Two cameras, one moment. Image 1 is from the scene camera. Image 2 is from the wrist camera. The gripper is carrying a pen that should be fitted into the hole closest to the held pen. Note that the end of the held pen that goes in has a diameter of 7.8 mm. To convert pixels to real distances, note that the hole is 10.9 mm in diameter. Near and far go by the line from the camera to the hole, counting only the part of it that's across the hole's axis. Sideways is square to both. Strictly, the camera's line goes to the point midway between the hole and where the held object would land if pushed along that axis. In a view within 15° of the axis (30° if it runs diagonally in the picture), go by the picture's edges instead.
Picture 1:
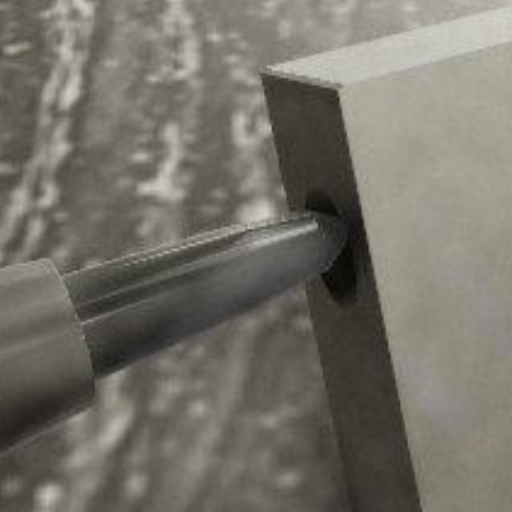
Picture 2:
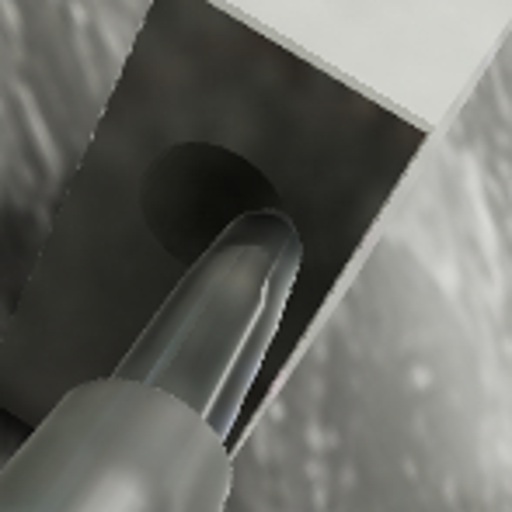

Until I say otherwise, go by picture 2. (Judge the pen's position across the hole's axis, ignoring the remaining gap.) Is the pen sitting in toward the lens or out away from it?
in
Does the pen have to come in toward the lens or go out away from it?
out
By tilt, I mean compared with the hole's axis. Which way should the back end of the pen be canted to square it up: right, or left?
It should be canted left.
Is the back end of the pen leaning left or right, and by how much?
Right, 4°
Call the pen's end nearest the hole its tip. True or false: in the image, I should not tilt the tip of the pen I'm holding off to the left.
True
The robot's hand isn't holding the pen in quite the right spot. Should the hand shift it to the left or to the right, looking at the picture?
It should shift it to the left.
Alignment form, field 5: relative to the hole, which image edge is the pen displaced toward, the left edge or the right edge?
Right edge
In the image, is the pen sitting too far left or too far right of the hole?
Right
